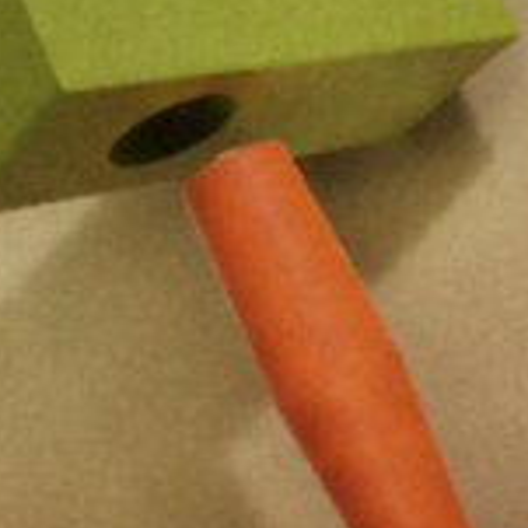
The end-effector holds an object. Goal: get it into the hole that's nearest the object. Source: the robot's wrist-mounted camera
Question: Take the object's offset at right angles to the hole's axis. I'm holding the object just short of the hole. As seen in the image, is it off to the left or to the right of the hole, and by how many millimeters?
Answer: To the right, 3.9 mm

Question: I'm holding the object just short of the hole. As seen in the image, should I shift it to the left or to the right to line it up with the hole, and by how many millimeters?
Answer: To the left, 3.9 mm

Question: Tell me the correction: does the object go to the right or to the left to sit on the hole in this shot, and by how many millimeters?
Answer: To the left, 3.9 millimeters

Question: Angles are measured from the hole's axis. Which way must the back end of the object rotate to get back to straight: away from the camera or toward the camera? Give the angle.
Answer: Toward the camera, 3°

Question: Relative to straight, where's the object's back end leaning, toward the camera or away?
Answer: It's leaning away from the camera.

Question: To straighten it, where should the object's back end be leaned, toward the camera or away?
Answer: It should be leaned toward the camera.
